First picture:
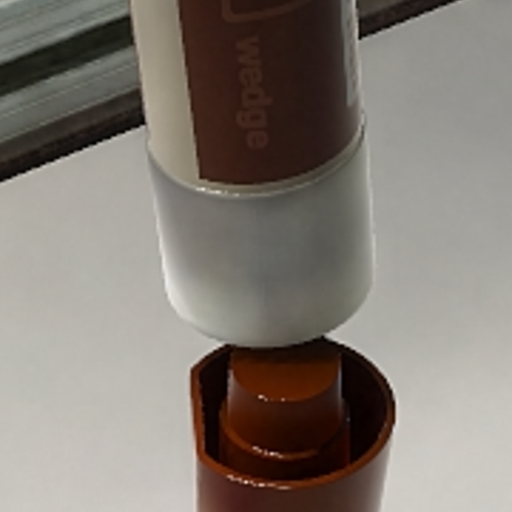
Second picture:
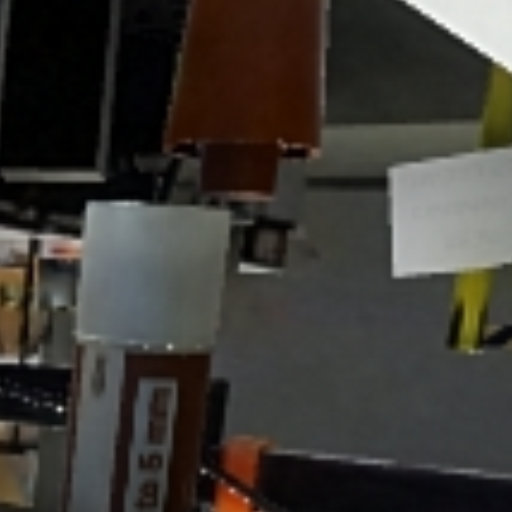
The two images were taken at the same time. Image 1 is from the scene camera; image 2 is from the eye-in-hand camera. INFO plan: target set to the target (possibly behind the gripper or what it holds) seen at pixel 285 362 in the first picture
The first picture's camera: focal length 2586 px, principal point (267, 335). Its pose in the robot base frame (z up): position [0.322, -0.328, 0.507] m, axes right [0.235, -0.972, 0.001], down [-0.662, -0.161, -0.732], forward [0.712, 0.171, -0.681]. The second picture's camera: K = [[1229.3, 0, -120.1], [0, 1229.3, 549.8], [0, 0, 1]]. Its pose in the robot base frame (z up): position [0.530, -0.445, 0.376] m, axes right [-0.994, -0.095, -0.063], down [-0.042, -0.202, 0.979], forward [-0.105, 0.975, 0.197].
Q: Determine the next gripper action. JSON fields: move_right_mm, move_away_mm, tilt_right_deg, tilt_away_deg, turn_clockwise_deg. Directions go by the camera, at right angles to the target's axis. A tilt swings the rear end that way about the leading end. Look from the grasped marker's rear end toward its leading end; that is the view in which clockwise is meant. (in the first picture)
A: {"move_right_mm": 1.3, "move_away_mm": -9.0, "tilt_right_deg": 5, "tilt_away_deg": 0, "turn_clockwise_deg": 0}
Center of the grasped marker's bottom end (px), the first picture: (271, 277)
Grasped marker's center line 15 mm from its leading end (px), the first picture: (256, 138)
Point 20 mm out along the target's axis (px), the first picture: (287, 174)
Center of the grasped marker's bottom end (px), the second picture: (158, 204)
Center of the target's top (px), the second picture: (235, 196)
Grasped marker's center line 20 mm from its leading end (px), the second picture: (141, 365)
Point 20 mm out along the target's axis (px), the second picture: (216, 360)
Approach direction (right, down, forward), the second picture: [0.06, -0.98, -0.20]
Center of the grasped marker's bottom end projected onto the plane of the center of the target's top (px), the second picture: (159, 193)
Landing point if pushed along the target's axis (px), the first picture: (271, 289)
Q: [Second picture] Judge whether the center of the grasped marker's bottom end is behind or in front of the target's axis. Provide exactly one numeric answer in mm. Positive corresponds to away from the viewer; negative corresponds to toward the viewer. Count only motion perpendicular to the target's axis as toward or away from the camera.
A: 0
